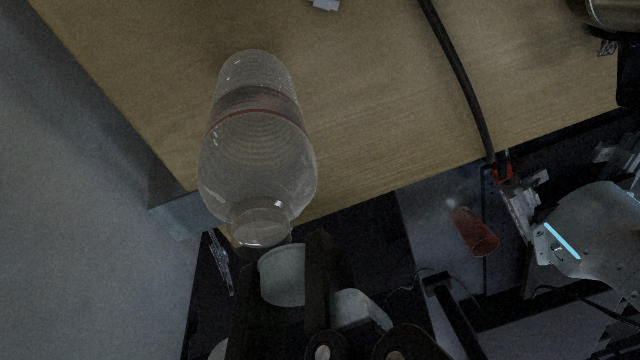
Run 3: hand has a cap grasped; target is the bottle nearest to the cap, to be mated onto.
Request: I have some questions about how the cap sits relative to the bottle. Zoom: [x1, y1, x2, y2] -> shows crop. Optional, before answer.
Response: [180, 150, 350, 320]
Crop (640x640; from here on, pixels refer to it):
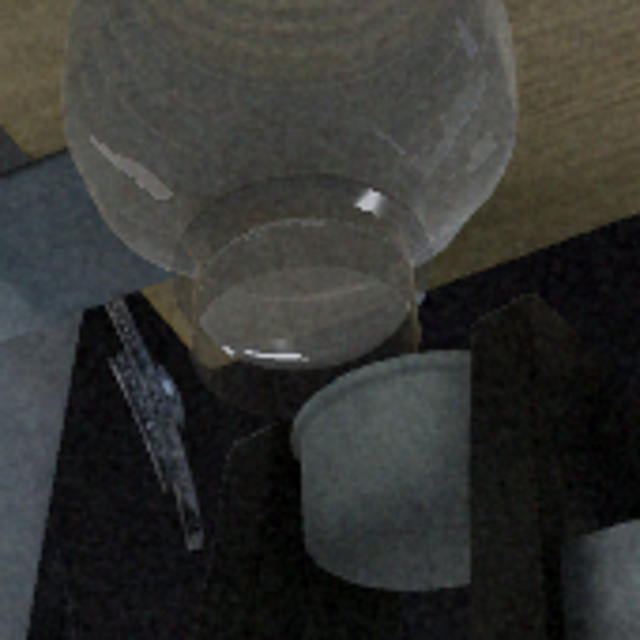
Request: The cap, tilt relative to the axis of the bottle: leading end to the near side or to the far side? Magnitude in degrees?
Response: Near side, 9°
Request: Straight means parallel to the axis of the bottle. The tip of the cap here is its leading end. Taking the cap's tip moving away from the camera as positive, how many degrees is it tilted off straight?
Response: -9°
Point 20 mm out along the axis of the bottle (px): [311, 439]
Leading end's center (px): [431, 424]
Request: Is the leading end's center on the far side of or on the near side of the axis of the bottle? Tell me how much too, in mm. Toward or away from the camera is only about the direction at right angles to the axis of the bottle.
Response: Far side, 0.1 mm
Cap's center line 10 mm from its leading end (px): [440, 516]
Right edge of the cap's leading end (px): [566, 411]
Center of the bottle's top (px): [306, 297]
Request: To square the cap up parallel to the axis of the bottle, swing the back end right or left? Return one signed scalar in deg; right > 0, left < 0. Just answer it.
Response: 2
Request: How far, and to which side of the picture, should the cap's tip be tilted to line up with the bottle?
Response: 2° to the left
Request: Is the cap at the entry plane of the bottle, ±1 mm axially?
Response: No
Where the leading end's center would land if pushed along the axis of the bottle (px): [412, 286]
